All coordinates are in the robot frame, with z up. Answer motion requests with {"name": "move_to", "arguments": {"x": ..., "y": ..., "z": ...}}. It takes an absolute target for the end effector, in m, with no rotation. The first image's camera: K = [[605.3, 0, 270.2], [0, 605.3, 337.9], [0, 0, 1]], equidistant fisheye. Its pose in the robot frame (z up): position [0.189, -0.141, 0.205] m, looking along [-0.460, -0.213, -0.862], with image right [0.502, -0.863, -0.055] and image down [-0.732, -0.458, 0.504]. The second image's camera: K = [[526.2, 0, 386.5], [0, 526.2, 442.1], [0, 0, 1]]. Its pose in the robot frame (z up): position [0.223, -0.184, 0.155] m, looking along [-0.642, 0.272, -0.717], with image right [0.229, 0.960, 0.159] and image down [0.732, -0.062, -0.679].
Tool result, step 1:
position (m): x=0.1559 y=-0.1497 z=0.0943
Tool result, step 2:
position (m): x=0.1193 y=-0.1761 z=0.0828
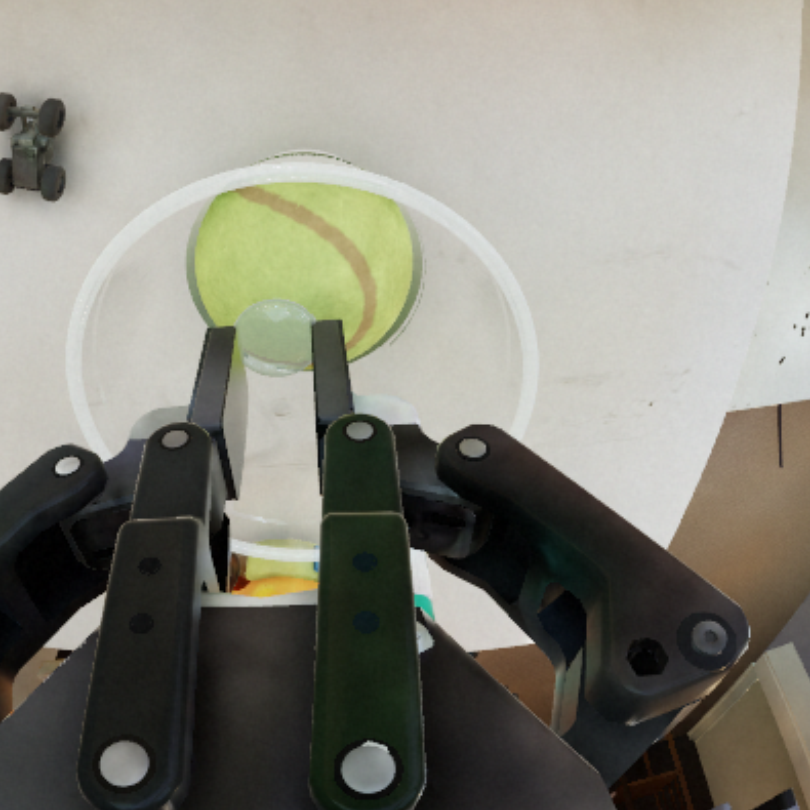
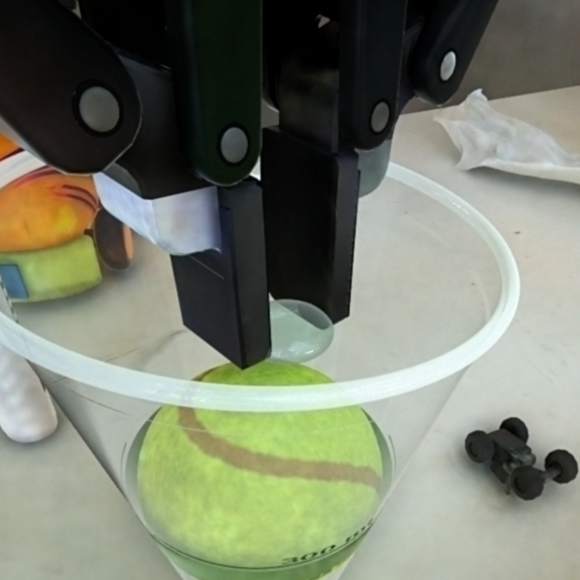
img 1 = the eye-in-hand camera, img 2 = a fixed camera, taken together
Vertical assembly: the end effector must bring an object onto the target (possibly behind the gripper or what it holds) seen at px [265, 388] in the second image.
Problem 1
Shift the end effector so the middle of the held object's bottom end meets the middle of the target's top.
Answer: {"name": "move_to", "arguments": {"x": 0.1224, "y": -0.1814, "z": 0.0721}}

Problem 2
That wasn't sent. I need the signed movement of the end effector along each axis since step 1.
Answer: x=-0.0366 y=-0.0264 z=-0.0115
